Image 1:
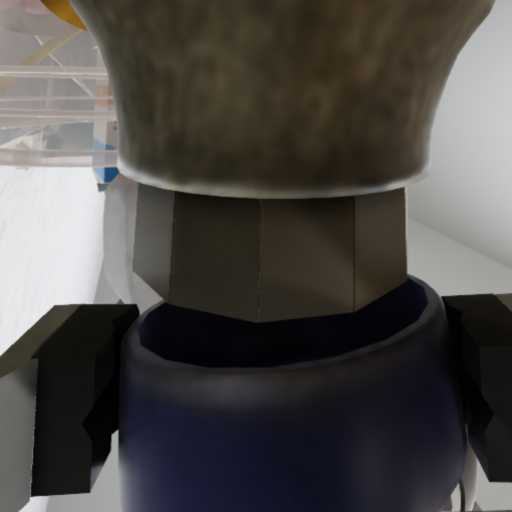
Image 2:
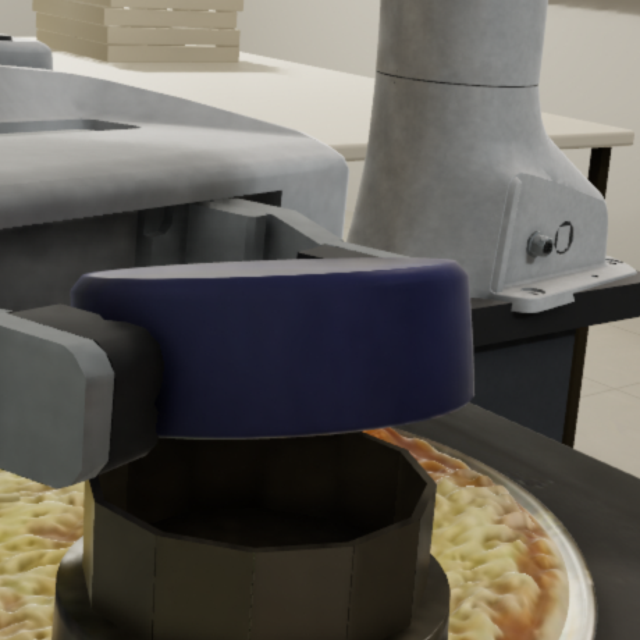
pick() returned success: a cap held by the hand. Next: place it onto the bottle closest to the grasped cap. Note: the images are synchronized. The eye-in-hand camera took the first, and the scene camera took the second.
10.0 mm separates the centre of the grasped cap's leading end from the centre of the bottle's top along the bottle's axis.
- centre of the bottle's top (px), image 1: (274, 244)
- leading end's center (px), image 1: (285, 300)
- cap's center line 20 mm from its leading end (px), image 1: (295, 435)
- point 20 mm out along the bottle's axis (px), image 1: (271, 359)
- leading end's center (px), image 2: (276, 405)
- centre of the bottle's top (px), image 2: (262, 474)
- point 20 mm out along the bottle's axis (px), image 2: (270, 342)
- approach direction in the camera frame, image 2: [-0.08, 0.96, 0.27]
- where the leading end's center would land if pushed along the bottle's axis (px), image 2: (272, 469)
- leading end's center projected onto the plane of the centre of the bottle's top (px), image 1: (286, 244)

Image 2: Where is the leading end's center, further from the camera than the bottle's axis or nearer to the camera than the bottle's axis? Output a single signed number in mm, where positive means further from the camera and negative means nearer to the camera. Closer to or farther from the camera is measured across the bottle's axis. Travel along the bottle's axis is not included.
1.8

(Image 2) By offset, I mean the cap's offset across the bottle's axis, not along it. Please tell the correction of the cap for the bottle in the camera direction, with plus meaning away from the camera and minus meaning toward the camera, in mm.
-1.8 mm

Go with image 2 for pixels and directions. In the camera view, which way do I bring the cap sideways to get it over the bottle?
To the left

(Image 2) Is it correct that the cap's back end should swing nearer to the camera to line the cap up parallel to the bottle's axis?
yes

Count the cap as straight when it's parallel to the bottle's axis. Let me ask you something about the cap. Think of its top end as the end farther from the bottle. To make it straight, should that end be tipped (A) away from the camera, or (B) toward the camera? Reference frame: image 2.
B

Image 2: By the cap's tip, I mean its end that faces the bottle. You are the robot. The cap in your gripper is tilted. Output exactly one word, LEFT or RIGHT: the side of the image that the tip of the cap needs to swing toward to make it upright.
LEFT

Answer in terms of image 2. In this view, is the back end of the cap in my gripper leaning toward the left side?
Yes

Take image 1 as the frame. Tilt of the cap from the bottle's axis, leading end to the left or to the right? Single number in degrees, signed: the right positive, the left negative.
-6
